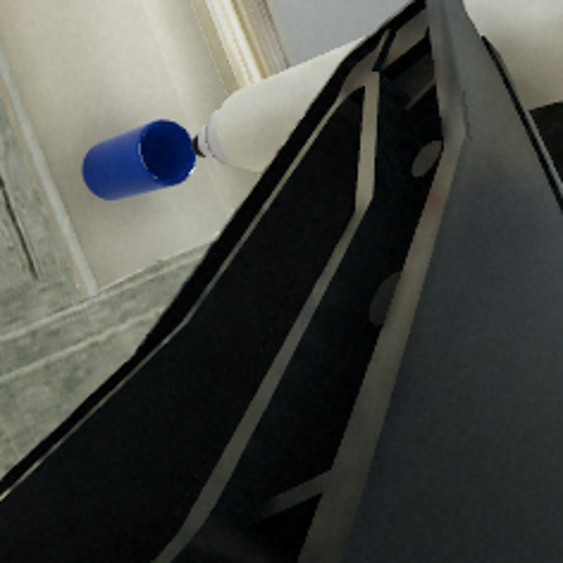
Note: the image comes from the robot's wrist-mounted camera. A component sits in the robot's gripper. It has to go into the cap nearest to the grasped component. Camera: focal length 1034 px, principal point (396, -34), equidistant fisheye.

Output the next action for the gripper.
Tilt the component's back end 8.0° further from the camera, pivoting on its leading end. Move the component 2 mm further from the camera. Then push it straight in.

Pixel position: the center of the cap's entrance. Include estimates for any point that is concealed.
(167, 152)

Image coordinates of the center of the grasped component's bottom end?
(196, 147)

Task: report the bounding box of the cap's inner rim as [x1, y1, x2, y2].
[141, 123, 192, 180]

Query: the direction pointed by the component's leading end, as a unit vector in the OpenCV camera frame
[-0.54, 0.26, 0.80]

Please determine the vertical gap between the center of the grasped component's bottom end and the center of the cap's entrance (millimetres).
12

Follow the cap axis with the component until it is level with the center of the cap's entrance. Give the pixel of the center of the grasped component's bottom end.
(159, 159)

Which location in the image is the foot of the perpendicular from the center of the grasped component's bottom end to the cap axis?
(204, 139)

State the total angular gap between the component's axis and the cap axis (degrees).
8.0
